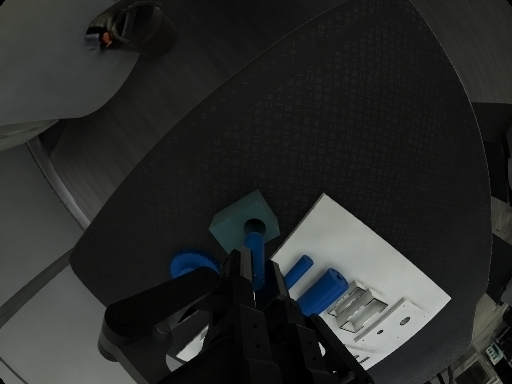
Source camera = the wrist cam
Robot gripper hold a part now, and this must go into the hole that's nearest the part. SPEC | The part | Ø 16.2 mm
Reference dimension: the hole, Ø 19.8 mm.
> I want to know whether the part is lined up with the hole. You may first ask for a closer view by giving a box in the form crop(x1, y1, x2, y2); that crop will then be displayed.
crop(200, 190, 300, 290)
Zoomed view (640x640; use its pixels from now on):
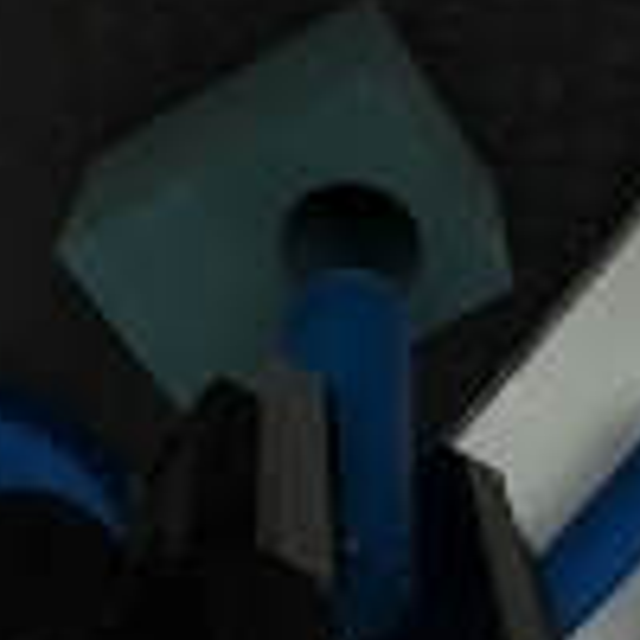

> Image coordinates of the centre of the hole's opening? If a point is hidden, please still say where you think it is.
(349, 248)

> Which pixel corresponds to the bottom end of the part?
(347, 317)

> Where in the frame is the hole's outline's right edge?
(422, 250)

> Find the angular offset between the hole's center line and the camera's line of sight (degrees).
27°

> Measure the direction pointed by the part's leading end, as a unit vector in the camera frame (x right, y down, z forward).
[0.02, -0.40, 0.92]

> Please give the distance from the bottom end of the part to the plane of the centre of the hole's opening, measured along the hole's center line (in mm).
11.8 mm

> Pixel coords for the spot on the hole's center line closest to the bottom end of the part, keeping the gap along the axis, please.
(347, 290)

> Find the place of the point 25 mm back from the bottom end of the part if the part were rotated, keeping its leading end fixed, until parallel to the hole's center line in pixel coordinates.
(343, 426)

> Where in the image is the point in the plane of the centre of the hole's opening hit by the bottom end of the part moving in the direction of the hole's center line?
(348, 274)

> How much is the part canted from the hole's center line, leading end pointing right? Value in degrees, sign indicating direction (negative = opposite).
0

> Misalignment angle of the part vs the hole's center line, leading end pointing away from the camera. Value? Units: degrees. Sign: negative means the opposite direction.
-6

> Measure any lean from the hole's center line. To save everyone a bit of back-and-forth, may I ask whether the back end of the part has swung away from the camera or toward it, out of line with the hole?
Away

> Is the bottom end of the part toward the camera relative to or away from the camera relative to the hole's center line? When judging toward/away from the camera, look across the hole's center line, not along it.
away

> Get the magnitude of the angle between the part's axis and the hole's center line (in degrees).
6°
